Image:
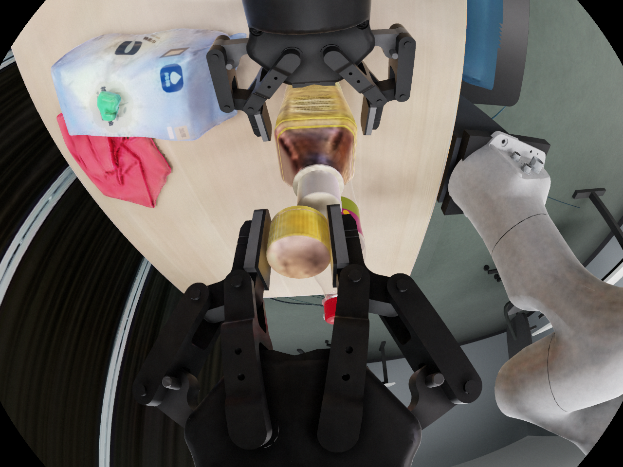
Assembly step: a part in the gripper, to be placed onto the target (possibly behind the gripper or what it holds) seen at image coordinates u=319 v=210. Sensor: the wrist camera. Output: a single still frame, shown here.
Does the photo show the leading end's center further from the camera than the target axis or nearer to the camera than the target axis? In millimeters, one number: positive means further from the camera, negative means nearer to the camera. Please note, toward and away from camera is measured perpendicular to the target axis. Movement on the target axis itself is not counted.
+4.3
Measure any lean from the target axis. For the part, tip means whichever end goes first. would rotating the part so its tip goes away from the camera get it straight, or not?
no
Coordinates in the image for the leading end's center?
(299, 229)
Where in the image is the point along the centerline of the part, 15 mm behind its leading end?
(298, 248)
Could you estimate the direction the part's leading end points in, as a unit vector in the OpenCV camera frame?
[-0.01, -0.66, 0.75]
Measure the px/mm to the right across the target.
1.8
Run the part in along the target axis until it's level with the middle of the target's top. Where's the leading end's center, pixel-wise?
(299, 215)
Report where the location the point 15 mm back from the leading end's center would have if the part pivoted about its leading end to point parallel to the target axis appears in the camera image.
(299, 252)
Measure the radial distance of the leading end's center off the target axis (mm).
11.9
